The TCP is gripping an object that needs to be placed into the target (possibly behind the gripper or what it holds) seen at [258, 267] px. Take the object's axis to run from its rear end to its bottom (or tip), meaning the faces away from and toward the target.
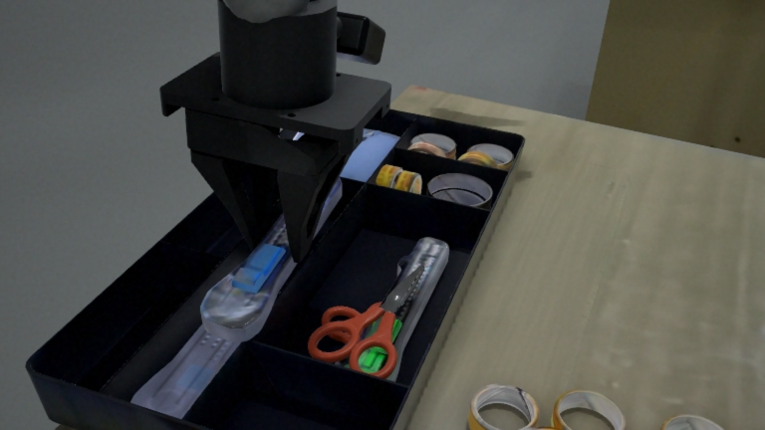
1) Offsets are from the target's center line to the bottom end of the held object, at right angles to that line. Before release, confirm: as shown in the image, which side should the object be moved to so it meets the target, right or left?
Left
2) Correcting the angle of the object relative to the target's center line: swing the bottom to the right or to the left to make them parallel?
Left
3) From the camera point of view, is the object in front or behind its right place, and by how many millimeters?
Behind, 2.6 mm
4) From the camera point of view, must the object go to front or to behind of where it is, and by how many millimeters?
To front, 2.6 mm
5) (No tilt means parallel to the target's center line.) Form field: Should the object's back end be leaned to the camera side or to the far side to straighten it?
The back end should be leaned 5° to the far side.
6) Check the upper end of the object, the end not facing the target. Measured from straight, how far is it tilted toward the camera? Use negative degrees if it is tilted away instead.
5°
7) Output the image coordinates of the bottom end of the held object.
(277, 251)
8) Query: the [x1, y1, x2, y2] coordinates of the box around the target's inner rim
[99, 170, 365, 420]
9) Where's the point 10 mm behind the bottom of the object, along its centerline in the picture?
(276, 238)
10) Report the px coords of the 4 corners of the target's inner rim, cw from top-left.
(307, 170), (365, 183), (180, 420), (99, 393)
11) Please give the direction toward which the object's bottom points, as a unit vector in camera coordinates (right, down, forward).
[-0.03, 0.79, 0.62]
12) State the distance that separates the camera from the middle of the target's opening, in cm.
45.5 cm
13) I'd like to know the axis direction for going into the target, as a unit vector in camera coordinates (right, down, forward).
[-0.05, 0.84, 0.54]
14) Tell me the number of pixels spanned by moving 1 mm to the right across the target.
1.7
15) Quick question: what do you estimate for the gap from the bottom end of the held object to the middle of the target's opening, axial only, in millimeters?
9.0 mm
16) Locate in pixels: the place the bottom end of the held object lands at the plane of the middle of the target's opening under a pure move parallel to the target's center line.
(277, 264)
